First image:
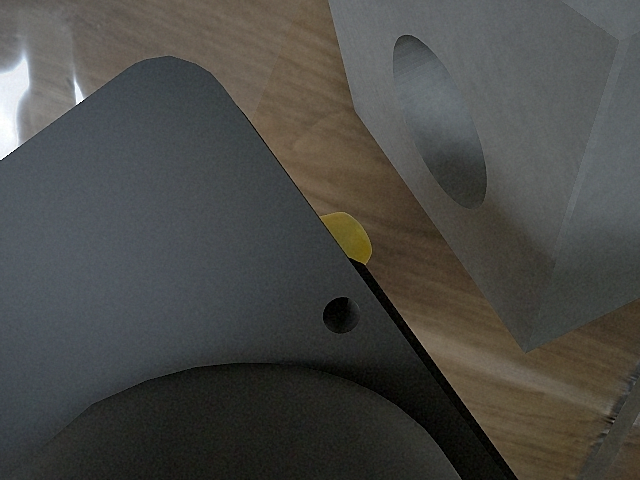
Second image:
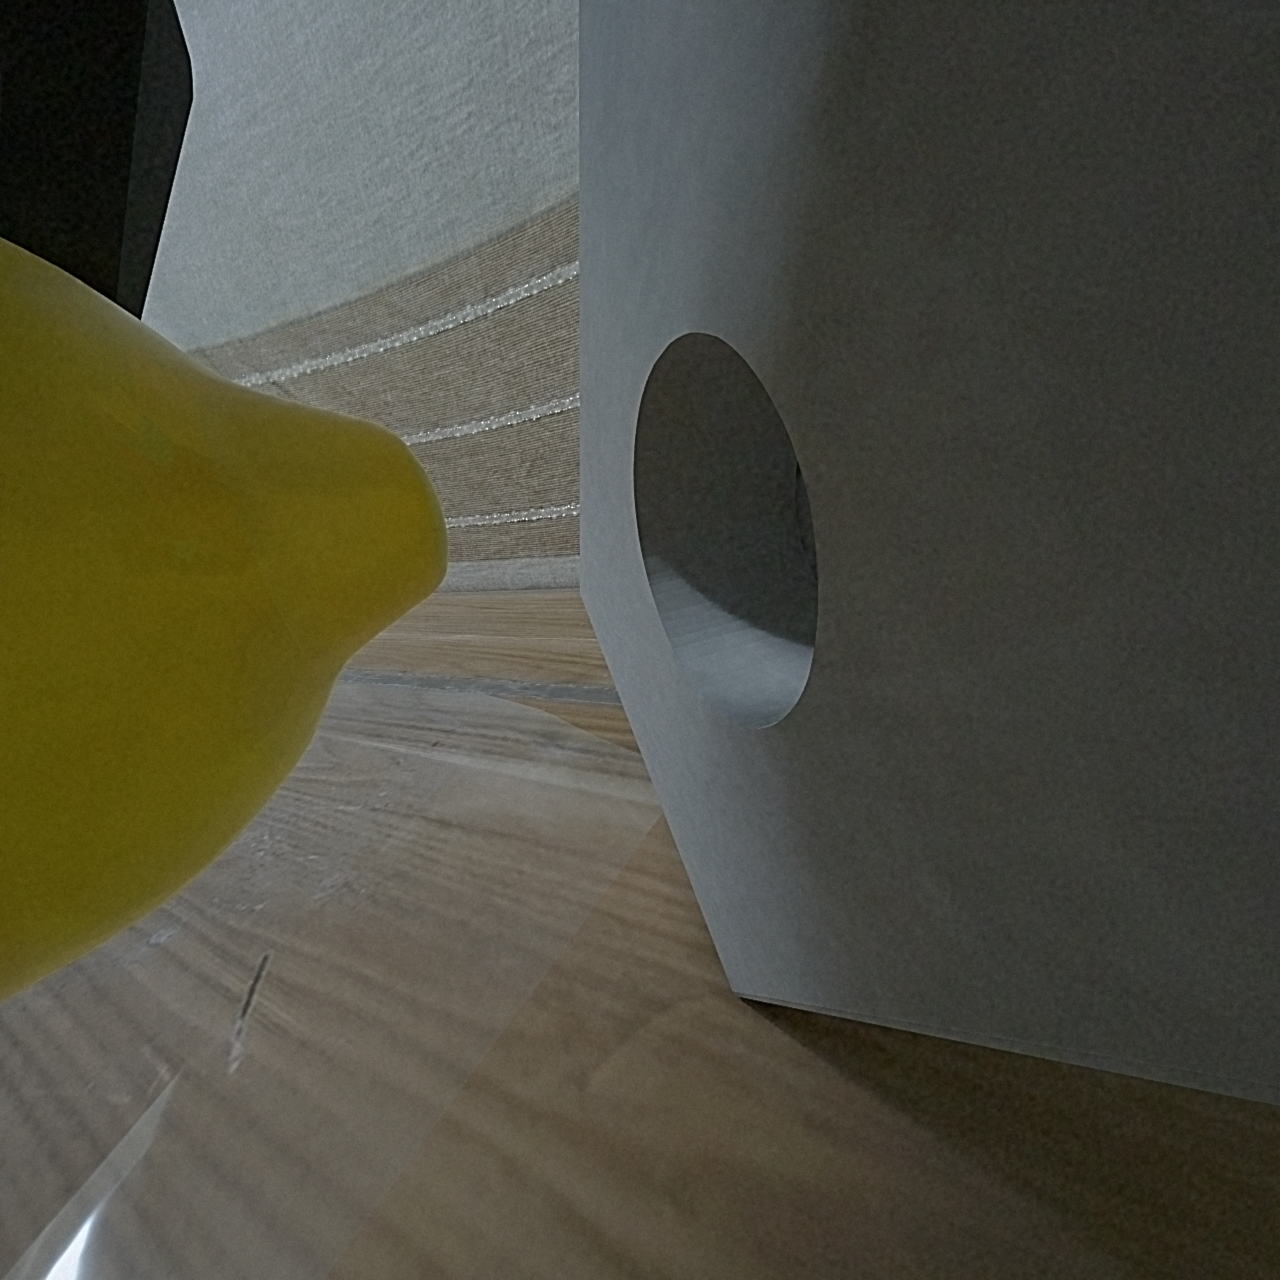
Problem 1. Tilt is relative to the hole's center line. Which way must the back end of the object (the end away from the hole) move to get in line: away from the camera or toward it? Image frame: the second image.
Away from the camera
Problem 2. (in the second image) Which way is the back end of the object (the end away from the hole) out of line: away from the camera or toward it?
Toward it
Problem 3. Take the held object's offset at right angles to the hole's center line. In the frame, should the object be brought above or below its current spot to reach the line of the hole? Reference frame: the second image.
Below
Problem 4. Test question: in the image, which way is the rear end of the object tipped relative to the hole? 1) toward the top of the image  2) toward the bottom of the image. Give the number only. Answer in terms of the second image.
2
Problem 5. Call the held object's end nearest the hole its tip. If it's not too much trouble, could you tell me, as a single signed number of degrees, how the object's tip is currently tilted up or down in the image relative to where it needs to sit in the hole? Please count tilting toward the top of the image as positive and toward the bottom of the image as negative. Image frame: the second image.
+3°
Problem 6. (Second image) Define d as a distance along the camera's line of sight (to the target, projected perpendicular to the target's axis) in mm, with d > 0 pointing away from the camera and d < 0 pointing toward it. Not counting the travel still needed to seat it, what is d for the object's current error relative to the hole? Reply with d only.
-17.6
